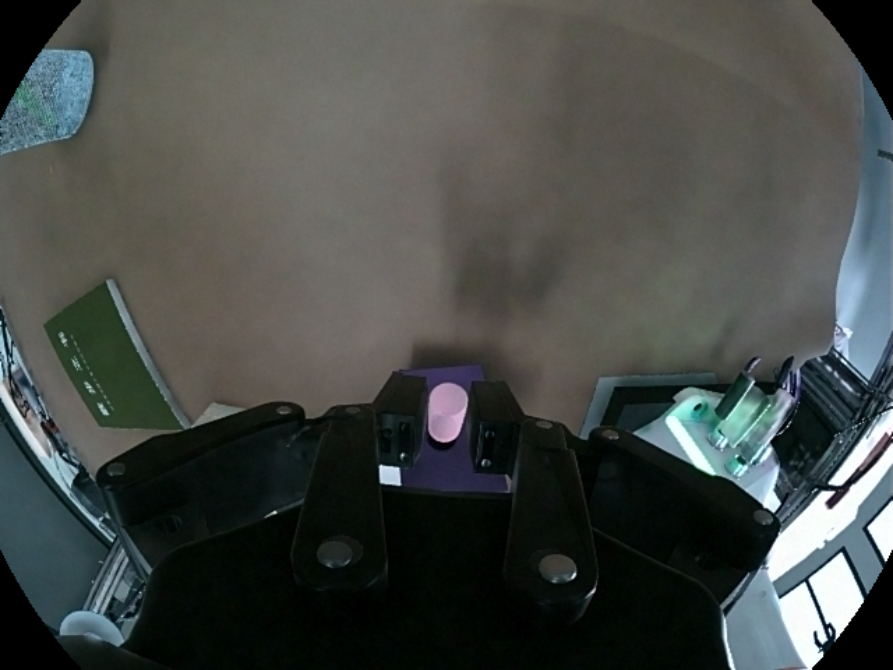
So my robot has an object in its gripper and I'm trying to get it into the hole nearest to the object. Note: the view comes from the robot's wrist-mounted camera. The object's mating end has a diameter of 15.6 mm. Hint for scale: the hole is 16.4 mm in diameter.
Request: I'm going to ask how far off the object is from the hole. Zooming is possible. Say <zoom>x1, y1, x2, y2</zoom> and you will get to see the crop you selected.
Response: <zoom>380, 380, 520, 520</zoom>
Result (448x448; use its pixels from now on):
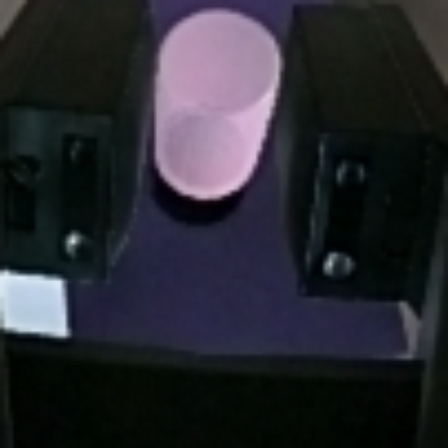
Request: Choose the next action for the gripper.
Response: Move the object 0.5 mm left and 2.4 mm away from the camera. Then push it straight in.
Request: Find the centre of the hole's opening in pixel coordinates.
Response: (197, 179)
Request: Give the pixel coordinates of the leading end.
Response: (205, 150)
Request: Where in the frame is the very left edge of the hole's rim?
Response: (149, 171)
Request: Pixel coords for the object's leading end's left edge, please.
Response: (155, 142)
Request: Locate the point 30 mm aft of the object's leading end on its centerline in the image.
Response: (218, 69)
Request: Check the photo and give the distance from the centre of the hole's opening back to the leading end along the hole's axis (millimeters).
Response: 20.9 mm
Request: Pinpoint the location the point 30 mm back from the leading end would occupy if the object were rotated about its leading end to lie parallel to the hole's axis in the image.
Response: (219, 67)
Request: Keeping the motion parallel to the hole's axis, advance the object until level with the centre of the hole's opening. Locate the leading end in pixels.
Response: (198, 193)
